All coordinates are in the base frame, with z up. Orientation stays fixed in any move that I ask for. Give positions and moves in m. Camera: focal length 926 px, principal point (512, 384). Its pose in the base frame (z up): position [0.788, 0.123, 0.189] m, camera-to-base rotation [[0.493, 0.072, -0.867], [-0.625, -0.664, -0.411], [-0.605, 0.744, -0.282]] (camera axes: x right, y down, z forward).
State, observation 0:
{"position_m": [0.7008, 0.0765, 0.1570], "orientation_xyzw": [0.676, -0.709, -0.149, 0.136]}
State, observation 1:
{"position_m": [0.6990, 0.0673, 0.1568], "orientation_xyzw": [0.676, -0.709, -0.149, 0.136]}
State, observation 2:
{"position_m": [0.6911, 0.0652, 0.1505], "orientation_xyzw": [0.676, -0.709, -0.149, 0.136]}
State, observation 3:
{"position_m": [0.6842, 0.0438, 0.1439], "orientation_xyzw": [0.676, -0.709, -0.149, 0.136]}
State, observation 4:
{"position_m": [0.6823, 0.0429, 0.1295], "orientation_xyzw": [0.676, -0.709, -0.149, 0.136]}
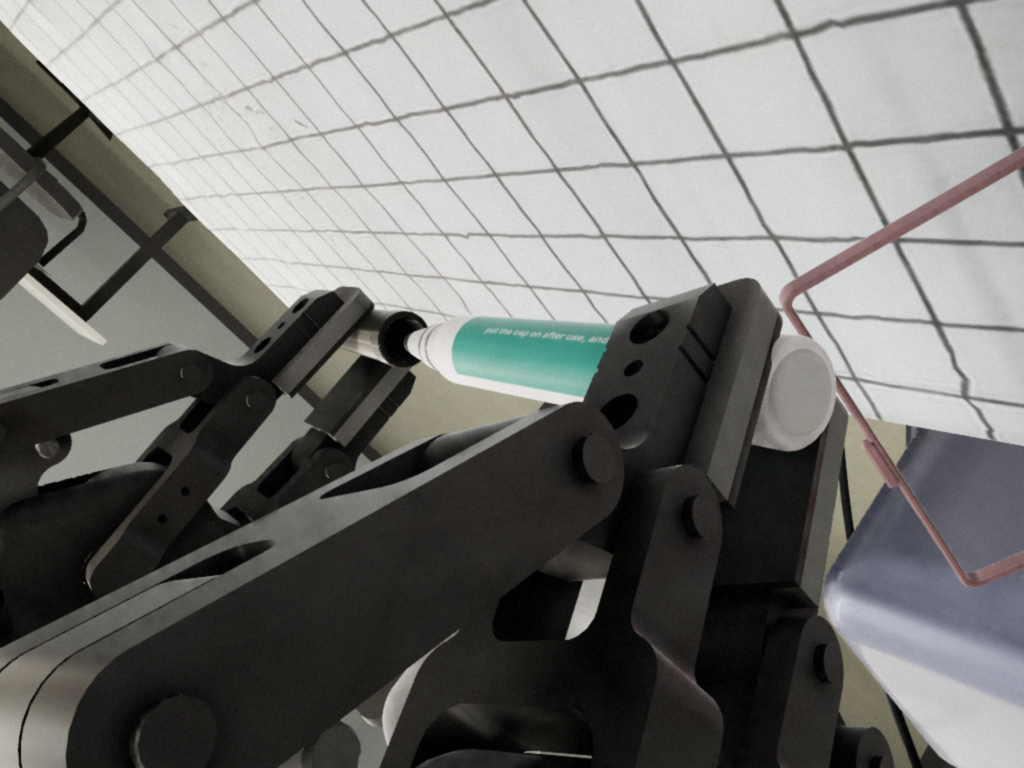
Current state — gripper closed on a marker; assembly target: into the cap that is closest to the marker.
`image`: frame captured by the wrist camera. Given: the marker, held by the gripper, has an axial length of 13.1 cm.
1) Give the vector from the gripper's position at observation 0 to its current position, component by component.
[-0.0185, -0.0336, -0.0275]
